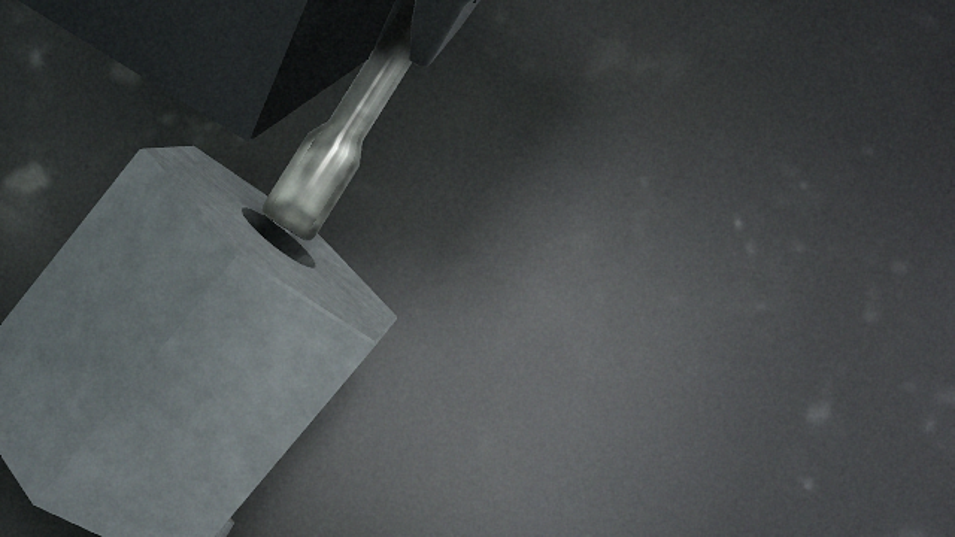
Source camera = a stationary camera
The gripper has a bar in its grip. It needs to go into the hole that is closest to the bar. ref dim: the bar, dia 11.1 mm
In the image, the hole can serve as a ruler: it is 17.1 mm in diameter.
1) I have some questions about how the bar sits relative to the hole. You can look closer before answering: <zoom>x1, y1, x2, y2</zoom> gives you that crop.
<zoom>200, 20, 510, 330</zoom>
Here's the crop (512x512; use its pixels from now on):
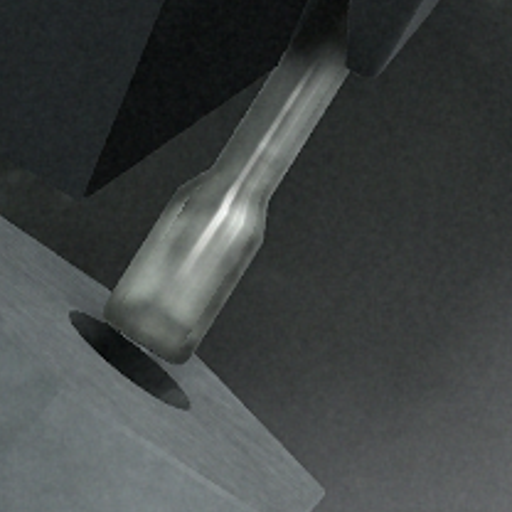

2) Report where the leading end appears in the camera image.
[139, 344]

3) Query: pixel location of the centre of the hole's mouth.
[130, 360]

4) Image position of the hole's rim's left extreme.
[69, 311]

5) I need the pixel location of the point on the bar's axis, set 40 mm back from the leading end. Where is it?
[329, 42]

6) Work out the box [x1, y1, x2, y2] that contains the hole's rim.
[68, 310, 190, 410]

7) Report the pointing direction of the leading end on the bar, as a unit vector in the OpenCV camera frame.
[-0.52, 0.85, -0.06]

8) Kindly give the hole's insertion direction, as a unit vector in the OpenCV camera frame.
[-0.64, 0.76, 0.12]

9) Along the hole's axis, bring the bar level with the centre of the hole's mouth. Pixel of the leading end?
[127, 358]

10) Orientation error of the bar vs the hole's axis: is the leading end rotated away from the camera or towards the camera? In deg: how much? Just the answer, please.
Towards, 12°

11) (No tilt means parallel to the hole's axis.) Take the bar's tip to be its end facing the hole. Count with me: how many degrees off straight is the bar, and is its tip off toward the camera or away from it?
12 degrees, toward the camera.

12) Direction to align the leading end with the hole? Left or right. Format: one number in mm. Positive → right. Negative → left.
0

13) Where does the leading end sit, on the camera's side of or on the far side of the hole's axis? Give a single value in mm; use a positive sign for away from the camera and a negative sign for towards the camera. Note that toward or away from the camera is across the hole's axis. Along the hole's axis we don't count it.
0
